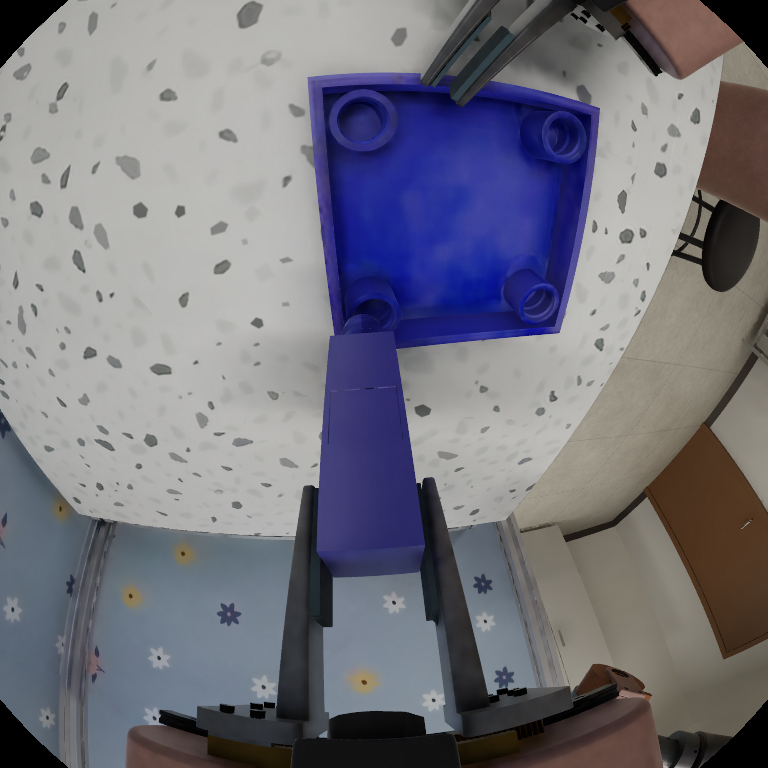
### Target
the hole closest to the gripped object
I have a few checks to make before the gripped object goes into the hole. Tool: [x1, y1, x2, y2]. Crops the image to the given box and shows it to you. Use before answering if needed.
[210, 260, 430, 480]
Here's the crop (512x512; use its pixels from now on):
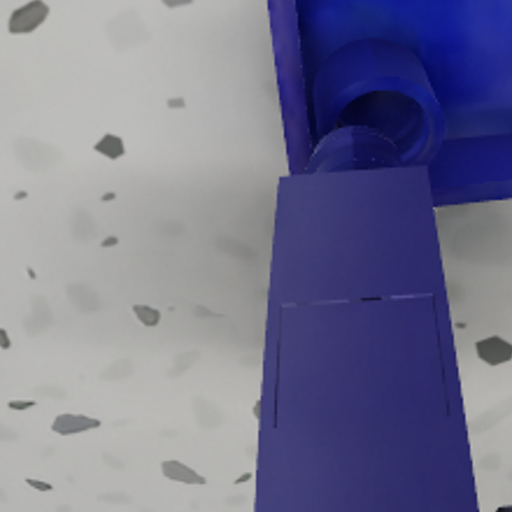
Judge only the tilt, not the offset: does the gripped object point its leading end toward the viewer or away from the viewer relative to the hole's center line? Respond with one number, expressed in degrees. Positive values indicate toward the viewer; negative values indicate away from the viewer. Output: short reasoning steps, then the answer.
If it were straight, the gripped object would be seen about 32° from end-on
It's seen about 34° from end-on
Its rear end leans 34 - 32 = 2° away from the viewer, so its leading end points toward the viewer
Answer: 2
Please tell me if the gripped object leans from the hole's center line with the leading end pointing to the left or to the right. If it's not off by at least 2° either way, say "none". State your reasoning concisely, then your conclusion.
Leading end at (355, 160)
50 mm back along its center line: (361, 310)
If it were straight, that would be at (383, 299)
The difference has a component of 23.6 px to the left
At about 5.32 px/mm, that's 23.6 / 5.32 = 4.4 mm
Its rear end leans asin(4.4 / 50) = 5° that way, so its leading end points to the right
Answer: Right
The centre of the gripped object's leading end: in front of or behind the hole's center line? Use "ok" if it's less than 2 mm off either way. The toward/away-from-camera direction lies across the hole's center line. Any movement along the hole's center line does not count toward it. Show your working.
Leading end at (355, 160), hole at (381, 133)
Gap along the axis ≈ 16.9 mm
Pushed straight in, it lands at (349, 126)
Its miss has a component of 13.7 px toward the viewer
Scale that way ≈ 3.38 px/mm
Offset = 13.7 / 3.38 = 4.1 mm
Answer: In front
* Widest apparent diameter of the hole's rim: 97 px
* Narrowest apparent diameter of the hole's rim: 83 px
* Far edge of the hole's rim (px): (390, 173)
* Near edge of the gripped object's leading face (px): (347, 124)
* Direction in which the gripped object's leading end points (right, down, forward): [-0.07, -0.68, 0.73]
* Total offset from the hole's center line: 8.7 mm
